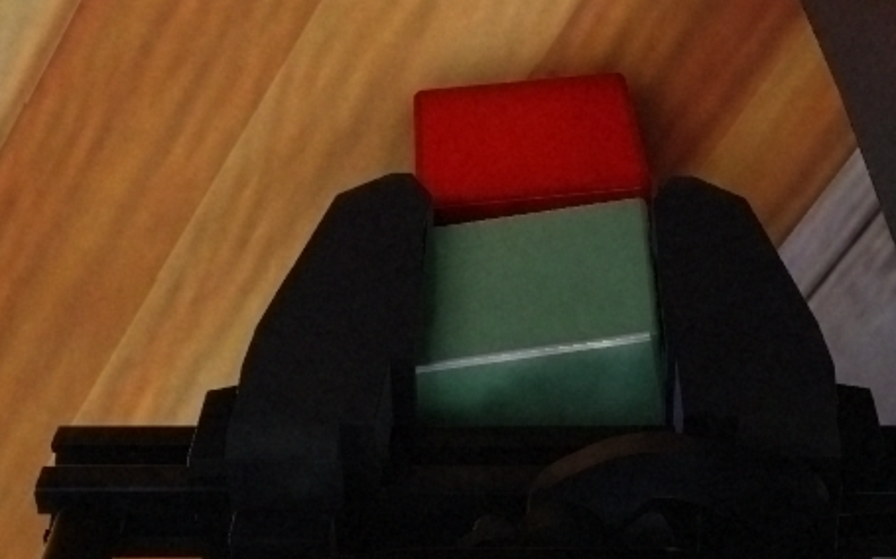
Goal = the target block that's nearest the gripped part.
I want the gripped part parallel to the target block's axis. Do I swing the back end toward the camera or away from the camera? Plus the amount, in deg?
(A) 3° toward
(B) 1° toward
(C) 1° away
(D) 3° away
D
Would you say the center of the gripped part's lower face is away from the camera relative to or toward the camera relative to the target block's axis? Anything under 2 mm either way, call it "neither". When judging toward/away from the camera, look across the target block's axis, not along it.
Toward
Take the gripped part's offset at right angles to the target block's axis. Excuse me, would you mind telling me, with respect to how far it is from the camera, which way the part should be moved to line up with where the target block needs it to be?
Farther from the camera
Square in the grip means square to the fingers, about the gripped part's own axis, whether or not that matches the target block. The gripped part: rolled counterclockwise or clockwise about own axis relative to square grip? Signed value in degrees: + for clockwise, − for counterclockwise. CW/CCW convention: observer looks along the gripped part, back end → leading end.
-9
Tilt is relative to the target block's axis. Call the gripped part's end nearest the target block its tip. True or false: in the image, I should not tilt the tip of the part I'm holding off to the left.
False
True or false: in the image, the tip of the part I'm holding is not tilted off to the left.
True
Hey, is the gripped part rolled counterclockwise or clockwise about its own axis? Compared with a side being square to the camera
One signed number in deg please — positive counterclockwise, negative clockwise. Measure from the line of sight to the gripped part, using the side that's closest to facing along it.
10
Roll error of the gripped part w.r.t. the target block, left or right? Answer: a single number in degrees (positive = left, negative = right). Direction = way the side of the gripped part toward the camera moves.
6
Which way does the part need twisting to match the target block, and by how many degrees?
Clockwise, 6°
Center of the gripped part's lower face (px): (544, 311)
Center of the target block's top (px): (541, 286)
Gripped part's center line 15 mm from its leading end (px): (544, 385)
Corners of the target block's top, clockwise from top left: (414, 204), (652, 181), (658, 363), (436, 386)
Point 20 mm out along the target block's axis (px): (554, 385)
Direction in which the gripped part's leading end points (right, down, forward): [-0.02, -0.48, 0.88]
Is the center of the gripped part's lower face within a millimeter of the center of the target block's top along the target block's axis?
No
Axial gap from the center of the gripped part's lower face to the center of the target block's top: 10.6 mm
